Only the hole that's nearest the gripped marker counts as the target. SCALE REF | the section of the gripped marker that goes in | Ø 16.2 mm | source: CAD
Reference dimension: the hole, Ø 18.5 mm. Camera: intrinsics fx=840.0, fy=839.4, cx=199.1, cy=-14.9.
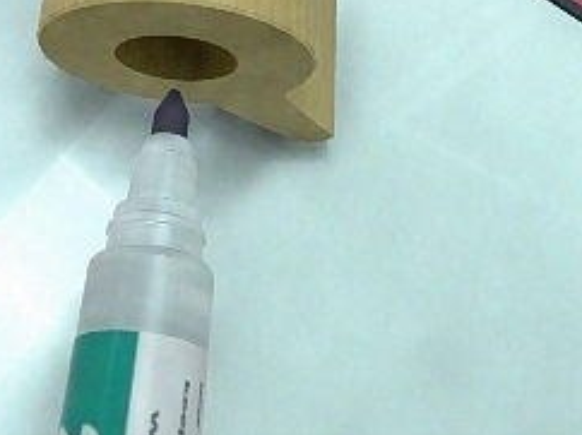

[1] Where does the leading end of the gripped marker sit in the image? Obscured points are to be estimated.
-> [175, 90]
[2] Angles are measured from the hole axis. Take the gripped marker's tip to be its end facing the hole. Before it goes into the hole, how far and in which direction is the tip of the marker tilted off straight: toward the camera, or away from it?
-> 12° away from the camera
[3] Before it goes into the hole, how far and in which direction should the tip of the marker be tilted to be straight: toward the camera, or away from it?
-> 12° toward the camera
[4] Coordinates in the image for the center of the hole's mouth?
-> [175, 59]
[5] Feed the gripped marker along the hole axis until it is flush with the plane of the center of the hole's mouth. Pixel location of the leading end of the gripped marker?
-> [178, 60]
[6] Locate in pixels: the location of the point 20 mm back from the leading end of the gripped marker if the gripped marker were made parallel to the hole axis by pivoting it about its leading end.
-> [160, 230]
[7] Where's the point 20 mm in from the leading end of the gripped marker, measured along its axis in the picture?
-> [158, 221]
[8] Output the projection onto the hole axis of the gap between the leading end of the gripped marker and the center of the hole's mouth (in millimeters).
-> 4.8
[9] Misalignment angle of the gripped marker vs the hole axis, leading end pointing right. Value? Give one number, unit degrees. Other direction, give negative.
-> 1
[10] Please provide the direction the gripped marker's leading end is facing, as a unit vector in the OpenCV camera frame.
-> [0.09, -0.79, 0.61]
